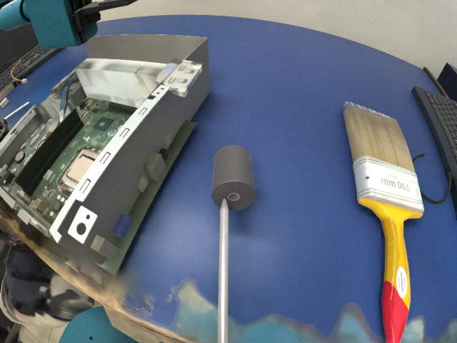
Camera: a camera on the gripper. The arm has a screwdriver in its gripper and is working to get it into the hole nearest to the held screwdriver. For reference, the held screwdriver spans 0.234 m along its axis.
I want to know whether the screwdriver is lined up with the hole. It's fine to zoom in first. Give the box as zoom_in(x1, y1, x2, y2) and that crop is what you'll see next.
zoom_in(180, 160, 280, 260)
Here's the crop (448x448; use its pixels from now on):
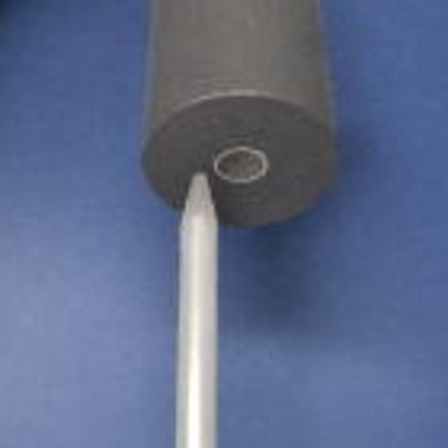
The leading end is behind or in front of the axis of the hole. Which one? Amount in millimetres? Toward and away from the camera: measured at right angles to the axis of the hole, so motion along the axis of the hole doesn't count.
in front, 0.6 mm
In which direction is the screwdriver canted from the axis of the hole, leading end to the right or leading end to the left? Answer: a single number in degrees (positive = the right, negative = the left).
1
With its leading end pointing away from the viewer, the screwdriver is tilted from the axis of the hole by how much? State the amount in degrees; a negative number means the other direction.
-5
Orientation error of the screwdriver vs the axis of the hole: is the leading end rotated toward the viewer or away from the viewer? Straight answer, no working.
toward
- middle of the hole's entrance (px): x=240, y=165
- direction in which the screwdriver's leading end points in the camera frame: [0.01, -0.72, 0.69]
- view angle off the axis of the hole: 48 degrees
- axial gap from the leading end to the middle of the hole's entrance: 2.9 mm
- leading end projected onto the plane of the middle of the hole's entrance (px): x=200, y=163
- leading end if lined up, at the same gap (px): x=241, y=177
